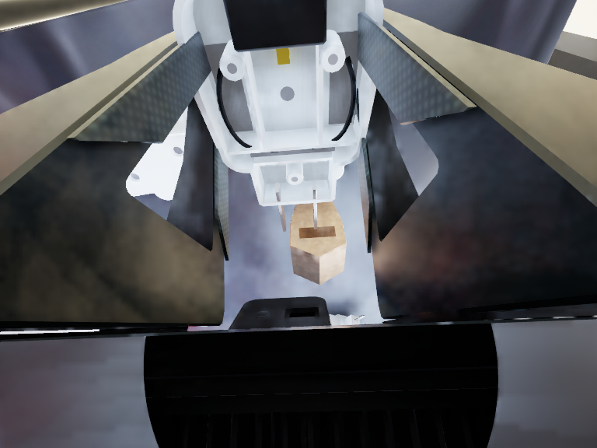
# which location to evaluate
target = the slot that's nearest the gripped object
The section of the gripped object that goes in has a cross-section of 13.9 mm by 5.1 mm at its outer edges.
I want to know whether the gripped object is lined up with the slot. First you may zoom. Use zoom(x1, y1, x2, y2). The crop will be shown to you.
zoom(220, 90, 390, 260)
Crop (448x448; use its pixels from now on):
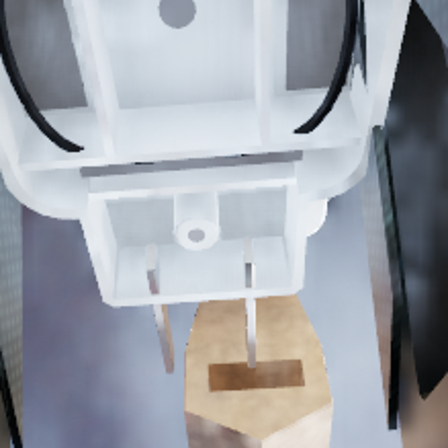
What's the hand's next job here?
Tilt the gripped object's back end 7° farther from the camera, pivoting on its leading end. Move the gripped object 7 mm right and 3 mm closer to the camera. Then guide it straight in.
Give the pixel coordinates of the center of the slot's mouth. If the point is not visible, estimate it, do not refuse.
x=255, y=375
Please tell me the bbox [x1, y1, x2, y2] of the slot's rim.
[207, 358, 305, 392]
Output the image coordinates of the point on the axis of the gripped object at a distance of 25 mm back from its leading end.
x=197, y=237
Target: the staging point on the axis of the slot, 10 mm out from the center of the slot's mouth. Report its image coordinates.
x=254, y=327
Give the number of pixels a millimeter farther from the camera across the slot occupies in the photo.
4.8
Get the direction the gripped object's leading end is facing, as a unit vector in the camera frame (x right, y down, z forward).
[0.07, 0.61, 0.79]
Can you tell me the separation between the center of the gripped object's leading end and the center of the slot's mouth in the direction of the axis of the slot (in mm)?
1
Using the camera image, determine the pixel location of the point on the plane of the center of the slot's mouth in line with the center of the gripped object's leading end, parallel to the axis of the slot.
x=210, y=363
